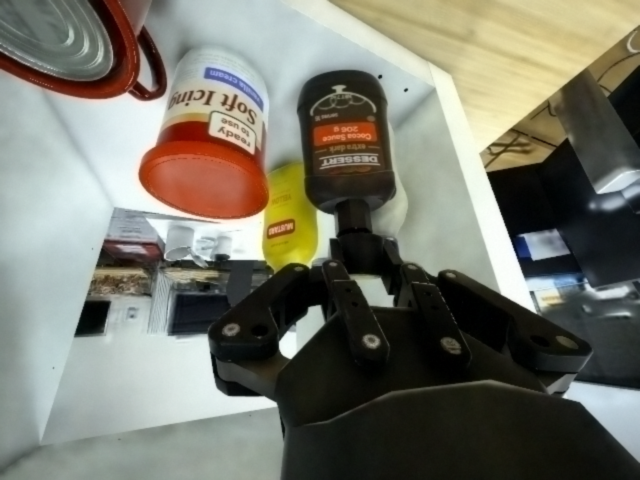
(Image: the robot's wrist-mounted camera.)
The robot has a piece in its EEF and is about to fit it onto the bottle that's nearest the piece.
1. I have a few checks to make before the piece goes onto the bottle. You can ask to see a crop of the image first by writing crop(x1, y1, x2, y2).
crop(310, 210, 410, 310)
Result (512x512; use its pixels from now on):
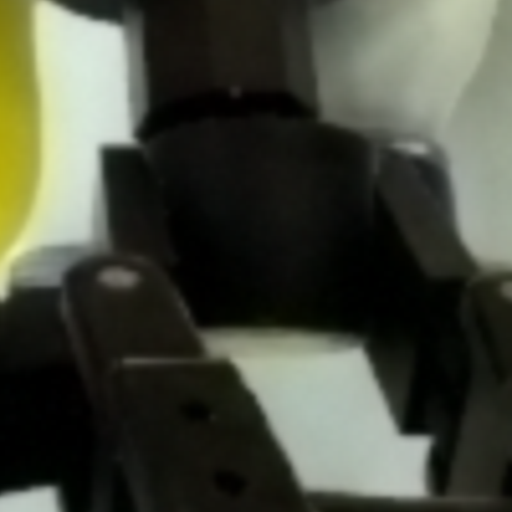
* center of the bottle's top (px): [225, 126]
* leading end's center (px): [256, 153]
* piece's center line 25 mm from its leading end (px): [259, 334]
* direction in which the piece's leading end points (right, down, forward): [0.04, -0.96, 0.29]
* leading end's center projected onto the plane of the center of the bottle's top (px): [253, 121]
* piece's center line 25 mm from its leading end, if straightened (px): [275, 331]
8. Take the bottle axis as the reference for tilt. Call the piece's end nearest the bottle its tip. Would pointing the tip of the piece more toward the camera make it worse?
Yes
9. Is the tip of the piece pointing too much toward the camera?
Yes
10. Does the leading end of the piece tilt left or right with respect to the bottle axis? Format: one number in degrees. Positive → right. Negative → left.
5
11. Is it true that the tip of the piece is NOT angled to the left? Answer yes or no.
yes
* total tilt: 6°
